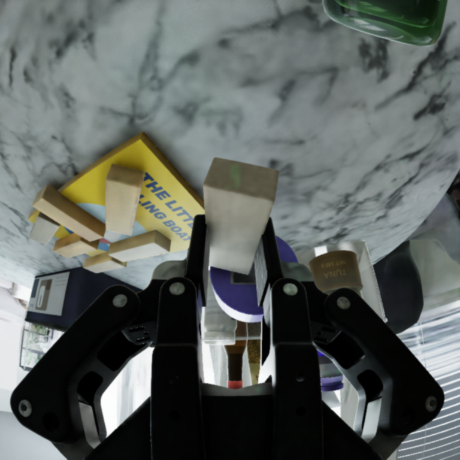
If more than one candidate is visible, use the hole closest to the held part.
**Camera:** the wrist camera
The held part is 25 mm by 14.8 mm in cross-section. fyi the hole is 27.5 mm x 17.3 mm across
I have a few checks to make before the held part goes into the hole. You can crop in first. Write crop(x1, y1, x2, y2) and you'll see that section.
crop(130, 140, 320, 330)
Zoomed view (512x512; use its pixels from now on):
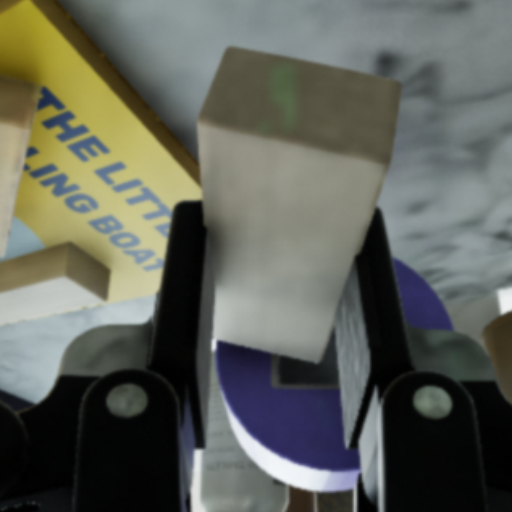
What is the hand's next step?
Swing the held part's back end 3° to the left, pivoting on its leading end. Roll it 12° anticlockwise, as seen from its back end. Shift the held part 15.5 mm to the right and 3.8 mm toward the viewer. Then push it straight in.
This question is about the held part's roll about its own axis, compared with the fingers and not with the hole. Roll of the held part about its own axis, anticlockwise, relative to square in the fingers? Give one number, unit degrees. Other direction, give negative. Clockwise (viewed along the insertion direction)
-13
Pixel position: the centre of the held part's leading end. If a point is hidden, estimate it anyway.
(273,323)
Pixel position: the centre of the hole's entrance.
(338,348)
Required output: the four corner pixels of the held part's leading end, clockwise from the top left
(228,282), (332,306), (320,364), (212,339)
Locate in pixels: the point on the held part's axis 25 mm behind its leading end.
(280,273)
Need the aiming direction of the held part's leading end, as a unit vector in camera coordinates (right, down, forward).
[-0.05, 0.50, 0.87]
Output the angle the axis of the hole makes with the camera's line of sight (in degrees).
21
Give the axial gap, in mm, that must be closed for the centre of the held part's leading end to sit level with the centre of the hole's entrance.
1.6 mm
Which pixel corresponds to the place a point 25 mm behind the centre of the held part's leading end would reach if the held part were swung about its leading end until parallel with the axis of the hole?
(272,274)
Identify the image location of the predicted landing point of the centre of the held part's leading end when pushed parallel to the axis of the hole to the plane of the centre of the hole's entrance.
(273,325)
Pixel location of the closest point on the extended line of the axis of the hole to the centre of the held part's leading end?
(339,346)
